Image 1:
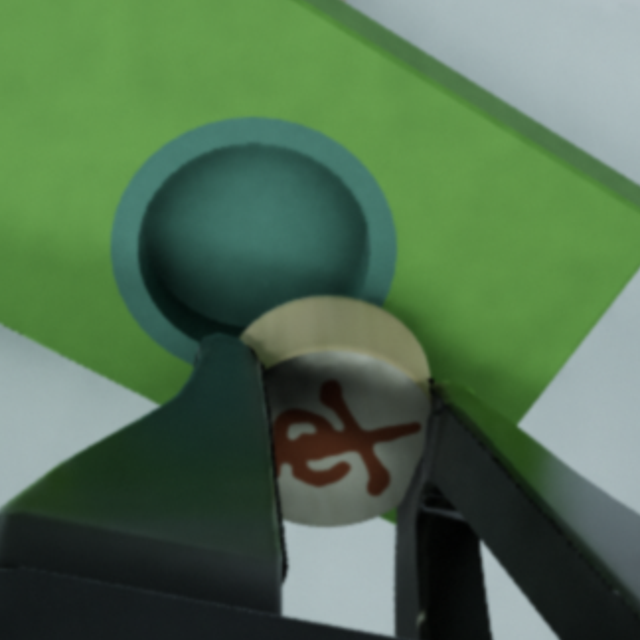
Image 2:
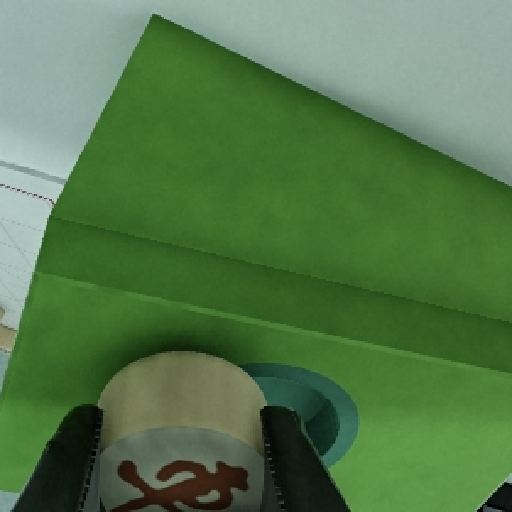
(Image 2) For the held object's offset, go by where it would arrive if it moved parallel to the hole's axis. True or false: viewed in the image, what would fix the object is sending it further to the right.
True
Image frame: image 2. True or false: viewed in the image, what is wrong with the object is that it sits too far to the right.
False
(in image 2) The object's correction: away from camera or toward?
Away from the camera.
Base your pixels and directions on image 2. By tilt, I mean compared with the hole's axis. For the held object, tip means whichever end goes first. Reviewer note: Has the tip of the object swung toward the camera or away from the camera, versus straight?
The tip has swung 5° away from the camera.
